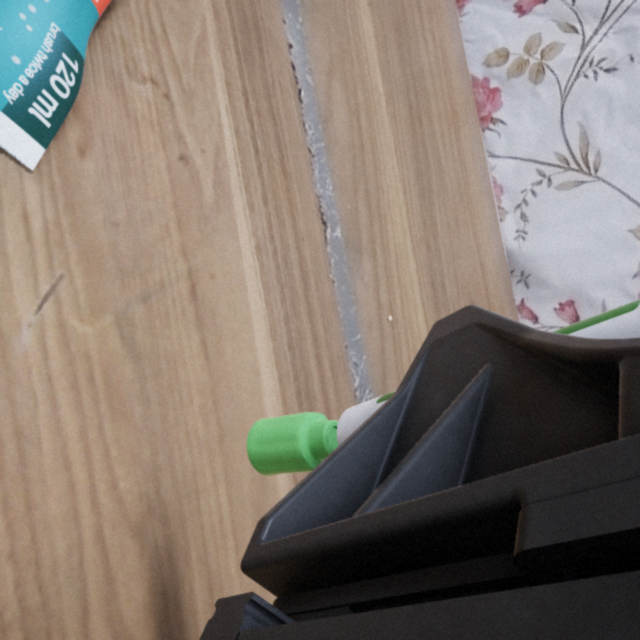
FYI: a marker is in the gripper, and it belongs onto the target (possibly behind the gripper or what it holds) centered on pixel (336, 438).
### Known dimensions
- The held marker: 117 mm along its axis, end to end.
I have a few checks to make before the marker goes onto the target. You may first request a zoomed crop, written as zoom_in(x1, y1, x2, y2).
zoom_in(260, 380, 400, 520)
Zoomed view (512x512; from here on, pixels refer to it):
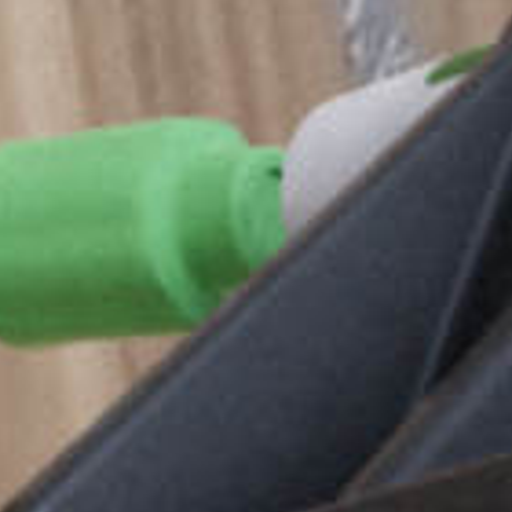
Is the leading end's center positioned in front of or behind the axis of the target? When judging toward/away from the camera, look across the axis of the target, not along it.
In front
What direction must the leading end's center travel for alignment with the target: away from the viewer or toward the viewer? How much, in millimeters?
Away, 8 mm
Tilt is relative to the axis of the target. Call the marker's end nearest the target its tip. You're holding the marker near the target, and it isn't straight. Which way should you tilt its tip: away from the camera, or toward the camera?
toward
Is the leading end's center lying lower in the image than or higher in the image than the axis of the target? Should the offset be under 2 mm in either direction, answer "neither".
neither
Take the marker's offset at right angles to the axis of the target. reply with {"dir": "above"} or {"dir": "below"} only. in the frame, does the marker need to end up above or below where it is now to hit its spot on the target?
{"dir": "above"}
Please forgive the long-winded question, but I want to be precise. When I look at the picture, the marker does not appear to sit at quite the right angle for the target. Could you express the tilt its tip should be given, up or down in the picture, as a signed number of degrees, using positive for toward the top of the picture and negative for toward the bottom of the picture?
+7.1°
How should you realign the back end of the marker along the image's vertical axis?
Tilt it down
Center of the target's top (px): (279, 214)
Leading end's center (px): (370, 215)
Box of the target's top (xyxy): [235, 145, 321, 284]
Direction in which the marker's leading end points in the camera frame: [-0.60, 0.33, 0.73]
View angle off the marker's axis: 42.2 degrees
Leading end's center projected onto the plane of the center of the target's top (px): (212, 233)
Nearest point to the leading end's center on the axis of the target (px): (434, 196)
